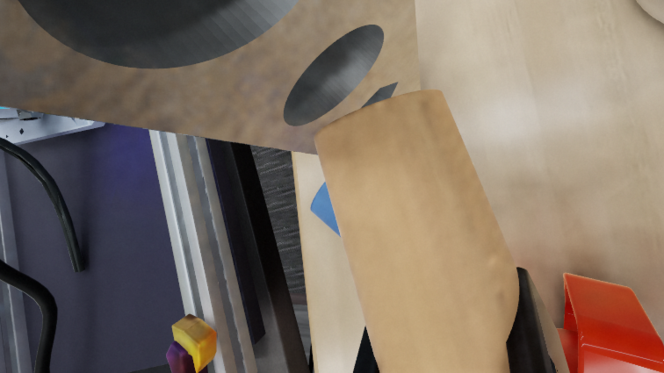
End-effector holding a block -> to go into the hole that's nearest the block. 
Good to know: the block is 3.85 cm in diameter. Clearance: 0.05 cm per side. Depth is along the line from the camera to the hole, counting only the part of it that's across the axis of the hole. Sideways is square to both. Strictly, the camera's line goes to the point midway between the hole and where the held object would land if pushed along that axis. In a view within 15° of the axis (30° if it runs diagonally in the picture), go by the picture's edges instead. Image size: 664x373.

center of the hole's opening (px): [338, 77]
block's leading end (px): [379, 115]
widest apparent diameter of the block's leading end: 137 px
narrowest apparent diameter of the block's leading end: 24 px
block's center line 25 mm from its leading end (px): [411, 206]
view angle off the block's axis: 80°
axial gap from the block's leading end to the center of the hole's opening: 17.0 mm
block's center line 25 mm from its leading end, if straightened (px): [447, 181]
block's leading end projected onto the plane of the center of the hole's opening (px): [338, 76]
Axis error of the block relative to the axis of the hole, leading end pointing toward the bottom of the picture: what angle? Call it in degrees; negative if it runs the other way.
-26
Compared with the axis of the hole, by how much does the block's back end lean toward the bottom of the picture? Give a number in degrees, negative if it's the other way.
26
